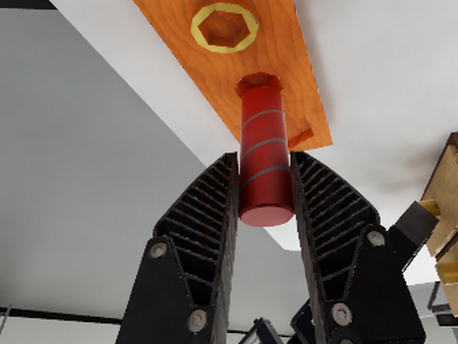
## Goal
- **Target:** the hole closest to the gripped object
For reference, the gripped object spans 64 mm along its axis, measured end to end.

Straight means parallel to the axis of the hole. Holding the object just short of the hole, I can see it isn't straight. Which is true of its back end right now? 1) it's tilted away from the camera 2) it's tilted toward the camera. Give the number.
2

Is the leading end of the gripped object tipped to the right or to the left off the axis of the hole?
Right

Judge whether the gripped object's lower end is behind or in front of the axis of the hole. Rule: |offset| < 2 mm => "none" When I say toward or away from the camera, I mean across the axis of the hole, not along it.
Behind

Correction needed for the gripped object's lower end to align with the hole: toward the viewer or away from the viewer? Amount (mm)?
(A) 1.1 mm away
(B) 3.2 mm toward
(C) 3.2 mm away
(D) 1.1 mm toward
B

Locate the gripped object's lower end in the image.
(262, 99)

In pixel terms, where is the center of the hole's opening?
(258, 88)

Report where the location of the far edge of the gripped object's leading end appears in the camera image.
(262, 111)

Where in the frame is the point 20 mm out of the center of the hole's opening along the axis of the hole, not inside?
(261, 117)

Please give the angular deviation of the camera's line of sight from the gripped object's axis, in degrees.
50.7 degrees

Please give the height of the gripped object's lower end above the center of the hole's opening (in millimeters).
5.5 mm

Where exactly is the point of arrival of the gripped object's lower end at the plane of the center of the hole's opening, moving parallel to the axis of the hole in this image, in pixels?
(261, 91)

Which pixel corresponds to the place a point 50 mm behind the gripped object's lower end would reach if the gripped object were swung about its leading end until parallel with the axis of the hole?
(269, 187)
